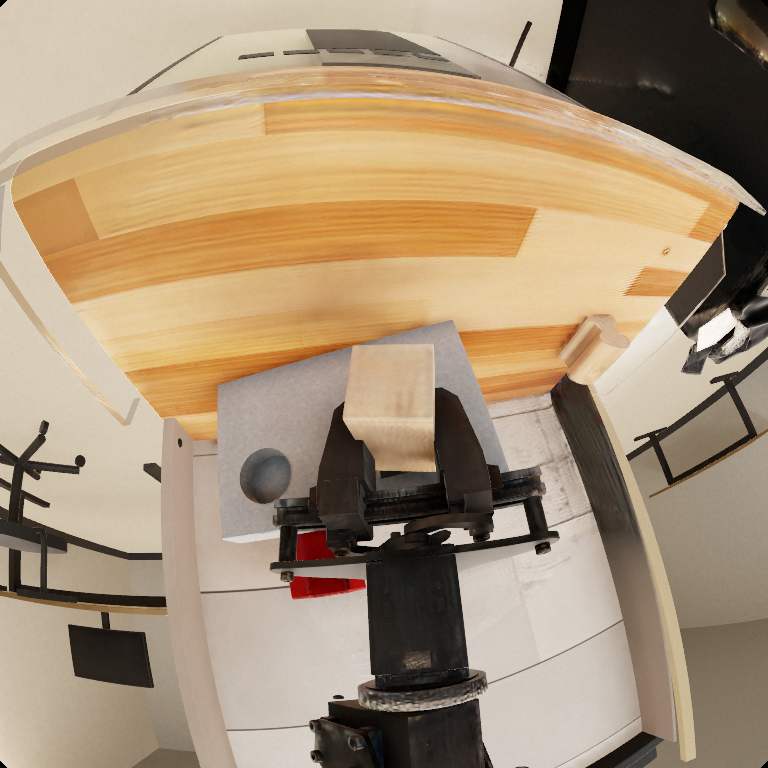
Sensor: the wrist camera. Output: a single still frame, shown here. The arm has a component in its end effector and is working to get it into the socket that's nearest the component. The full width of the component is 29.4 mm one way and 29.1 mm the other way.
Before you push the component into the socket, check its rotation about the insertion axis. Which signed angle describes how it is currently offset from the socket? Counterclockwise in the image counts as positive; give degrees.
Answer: -16°

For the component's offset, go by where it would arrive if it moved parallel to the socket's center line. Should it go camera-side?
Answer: No.

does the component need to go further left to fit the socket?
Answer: yes

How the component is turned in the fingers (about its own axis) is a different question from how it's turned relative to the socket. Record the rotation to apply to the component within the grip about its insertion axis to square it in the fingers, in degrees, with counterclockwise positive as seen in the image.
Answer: +9°
